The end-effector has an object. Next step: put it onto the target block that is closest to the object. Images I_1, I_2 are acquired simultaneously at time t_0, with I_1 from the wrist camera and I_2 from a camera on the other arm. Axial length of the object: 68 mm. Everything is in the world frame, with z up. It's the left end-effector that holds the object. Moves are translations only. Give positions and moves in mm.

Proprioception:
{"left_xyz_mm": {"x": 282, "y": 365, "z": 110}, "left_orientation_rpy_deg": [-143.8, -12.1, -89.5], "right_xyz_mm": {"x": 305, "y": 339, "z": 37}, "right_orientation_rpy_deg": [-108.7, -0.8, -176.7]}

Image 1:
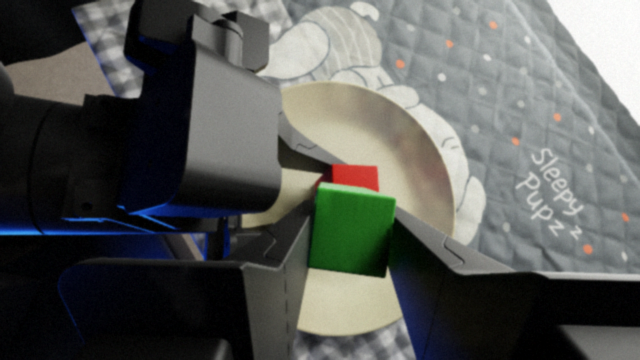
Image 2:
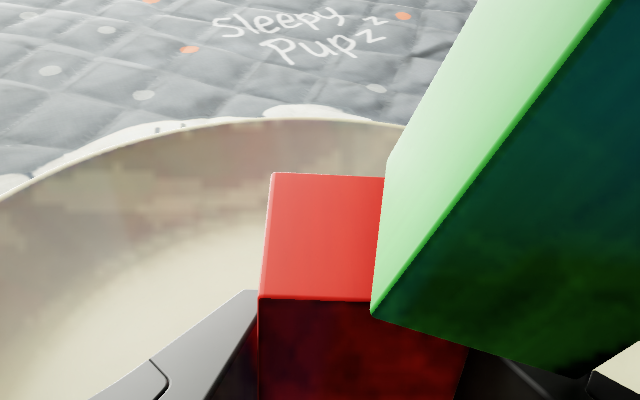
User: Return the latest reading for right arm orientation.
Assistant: [-108.7, -0.8, -176.7]
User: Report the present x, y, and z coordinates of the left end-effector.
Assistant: {"x": 282, "y": 365, "z": 110}
